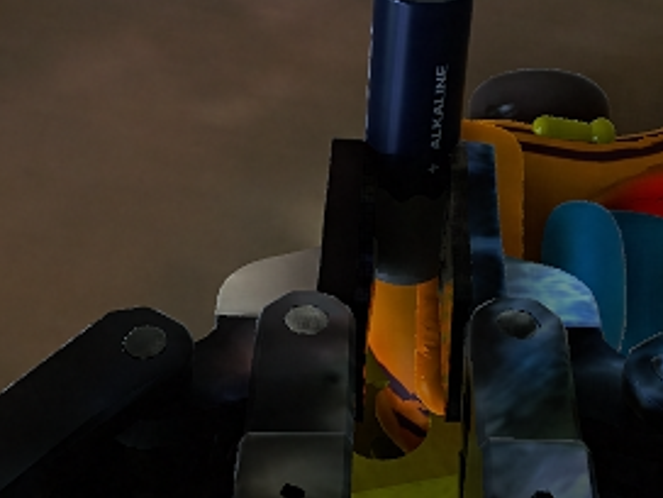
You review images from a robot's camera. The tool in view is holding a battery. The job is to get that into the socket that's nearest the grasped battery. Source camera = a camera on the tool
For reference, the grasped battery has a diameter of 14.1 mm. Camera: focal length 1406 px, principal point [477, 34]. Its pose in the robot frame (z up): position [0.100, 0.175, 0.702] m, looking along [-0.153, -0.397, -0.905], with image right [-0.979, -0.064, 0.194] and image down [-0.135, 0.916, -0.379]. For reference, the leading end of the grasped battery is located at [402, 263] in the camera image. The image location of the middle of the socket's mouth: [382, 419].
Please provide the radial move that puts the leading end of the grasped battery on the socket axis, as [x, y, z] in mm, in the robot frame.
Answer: [2.3, 9.1, 4.7]
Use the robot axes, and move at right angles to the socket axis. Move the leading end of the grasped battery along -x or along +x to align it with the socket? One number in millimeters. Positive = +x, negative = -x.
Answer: 2
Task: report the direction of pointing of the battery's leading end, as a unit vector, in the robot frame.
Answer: [-0.11, 0.60, -0.80]
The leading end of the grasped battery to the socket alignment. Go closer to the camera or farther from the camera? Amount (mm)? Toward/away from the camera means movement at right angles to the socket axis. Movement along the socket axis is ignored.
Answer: Closer, 10 mm
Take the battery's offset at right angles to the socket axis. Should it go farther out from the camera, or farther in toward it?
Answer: Farther in toward the camera, 10 mm.
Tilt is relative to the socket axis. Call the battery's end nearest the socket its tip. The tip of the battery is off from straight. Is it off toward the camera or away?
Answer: toward
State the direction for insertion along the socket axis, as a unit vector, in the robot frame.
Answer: [-0.13, 0.48, -0.87]
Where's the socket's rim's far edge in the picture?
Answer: [384, 381]
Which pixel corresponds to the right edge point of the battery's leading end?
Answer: [447, 266]
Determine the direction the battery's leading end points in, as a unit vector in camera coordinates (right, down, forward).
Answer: [-0.09, 0.86, 0.50]
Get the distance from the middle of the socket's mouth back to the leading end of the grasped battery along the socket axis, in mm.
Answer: 26 mm
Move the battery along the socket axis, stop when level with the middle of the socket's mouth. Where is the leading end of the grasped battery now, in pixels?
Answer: [397, 369]
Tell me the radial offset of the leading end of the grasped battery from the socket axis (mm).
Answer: 10 mm
